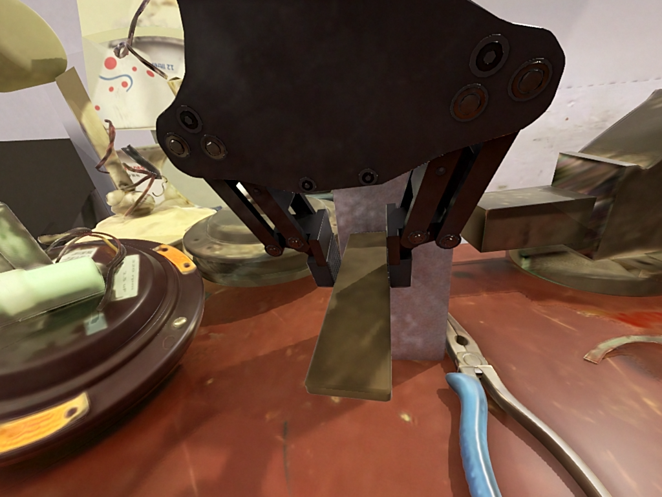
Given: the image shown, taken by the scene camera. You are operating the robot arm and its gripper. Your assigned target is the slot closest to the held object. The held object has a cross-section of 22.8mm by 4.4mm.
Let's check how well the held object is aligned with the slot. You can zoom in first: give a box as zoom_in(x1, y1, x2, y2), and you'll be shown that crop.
zoom_in(280, 190, 440, 350)
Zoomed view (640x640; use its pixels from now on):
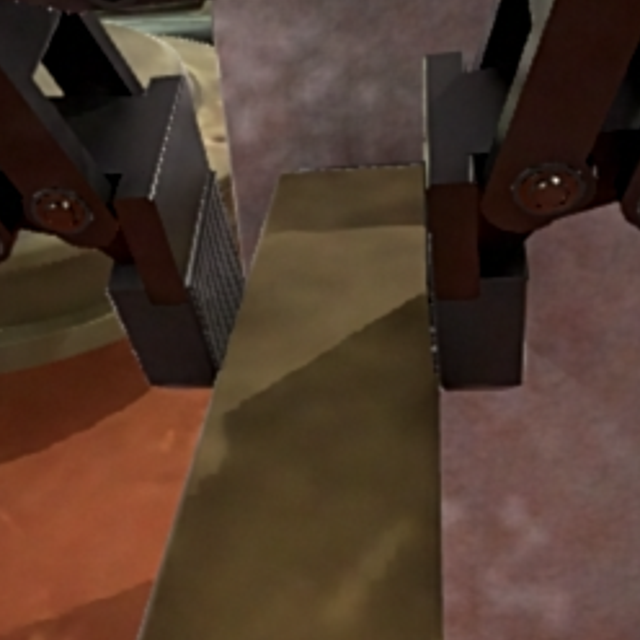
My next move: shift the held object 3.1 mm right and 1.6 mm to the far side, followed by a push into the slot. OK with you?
No. Tilt the held object's tail end 3 degrees right and 2 degrees to the near side, pivoting on its leading end. Then make that move, and guide it straight in.
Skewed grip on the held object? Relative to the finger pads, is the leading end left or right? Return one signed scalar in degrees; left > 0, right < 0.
1
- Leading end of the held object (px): [356, 180]
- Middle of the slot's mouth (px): [378, 181]
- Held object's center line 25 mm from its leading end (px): [344, 265]
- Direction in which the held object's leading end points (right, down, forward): [0.19, -0.47, 0.86]
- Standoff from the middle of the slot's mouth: 3.1 mm
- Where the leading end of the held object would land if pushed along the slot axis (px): [356, 171]
